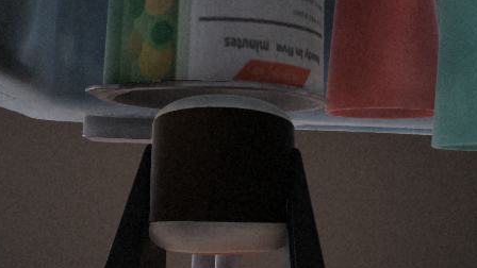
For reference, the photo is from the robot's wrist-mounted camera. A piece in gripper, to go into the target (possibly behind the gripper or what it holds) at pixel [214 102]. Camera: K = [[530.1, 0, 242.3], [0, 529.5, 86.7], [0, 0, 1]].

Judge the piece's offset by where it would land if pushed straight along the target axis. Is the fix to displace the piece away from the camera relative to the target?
Yes
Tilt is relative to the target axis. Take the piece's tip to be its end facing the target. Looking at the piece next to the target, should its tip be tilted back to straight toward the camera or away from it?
Its tip should be tilted back toward the camera.
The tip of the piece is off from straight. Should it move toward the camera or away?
toward
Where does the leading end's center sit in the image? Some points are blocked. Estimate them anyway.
[224, 108]
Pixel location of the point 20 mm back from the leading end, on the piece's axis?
[222, 193]
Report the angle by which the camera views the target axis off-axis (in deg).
83.6
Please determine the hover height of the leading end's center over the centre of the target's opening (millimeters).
4.7
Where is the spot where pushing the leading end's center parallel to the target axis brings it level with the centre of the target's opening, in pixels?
[225, 89]
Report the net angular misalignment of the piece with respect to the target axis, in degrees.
9.5
